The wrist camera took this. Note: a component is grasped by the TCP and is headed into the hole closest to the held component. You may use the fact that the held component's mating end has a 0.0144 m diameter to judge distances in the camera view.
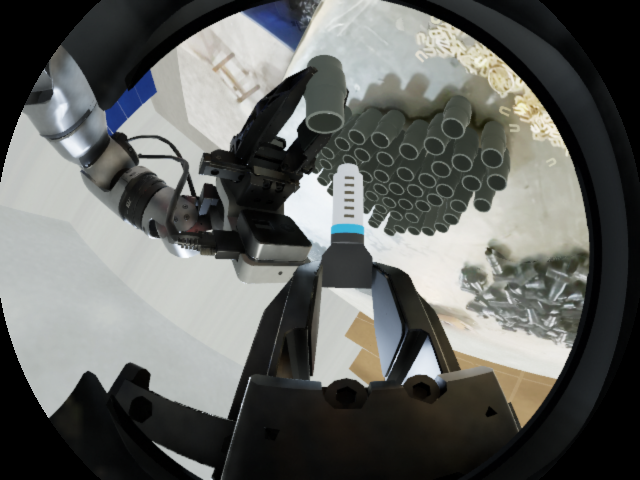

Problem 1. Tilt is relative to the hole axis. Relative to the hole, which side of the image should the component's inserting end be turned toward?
Left
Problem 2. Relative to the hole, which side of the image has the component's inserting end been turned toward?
Right
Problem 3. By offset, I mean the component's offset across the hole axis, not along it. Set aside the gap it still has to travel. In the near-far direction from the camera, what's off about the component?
It's too far from the camera.
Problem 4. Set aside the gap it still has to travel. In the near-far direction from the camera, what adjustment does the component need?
Move it nearer the camera.
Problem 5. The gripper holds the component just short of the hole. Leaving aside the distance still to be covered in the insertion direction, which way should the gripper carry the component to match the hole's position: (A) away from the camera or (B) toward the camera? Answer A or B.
B
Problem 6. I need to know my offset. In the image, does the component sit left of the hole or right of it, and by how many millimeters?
Right of it, 11.3 mm
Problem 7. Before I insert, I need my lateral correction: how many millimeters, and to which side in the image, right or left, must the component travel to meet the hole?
11.3 mm, left
